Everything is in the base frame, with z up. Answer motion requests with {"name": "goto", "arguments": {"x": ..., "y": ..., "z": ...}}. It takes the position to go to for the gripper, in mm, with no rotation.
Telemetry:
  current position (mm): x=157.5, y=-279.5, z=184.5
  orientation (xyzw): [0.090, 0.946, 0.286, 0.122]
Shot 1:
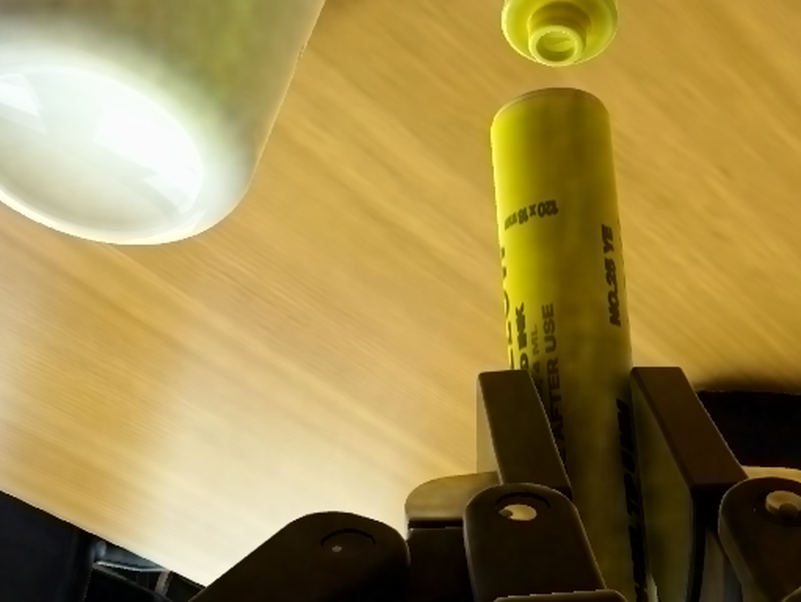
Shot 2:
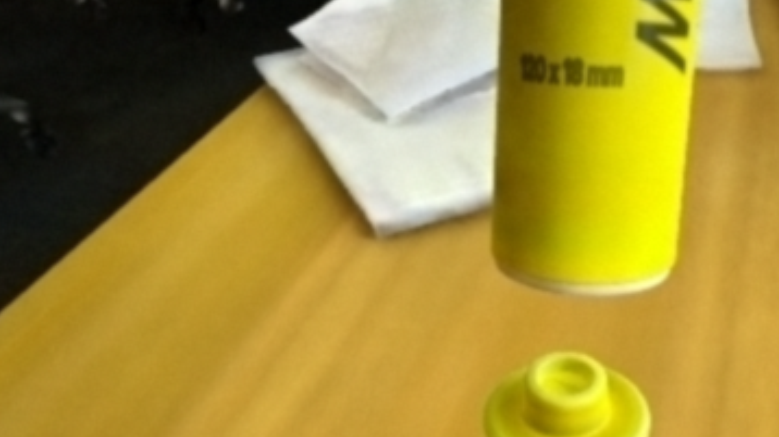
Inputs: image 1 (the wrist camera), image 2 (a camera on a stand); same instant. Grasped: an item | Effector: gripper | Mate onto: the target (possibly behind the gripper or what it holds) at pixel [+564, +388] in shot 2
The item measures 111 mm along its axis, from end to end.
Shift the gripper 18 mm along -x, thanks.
{"name": "goto", "arguments": {"x": 139.5, "y": -279.5, "z": 184.5}}
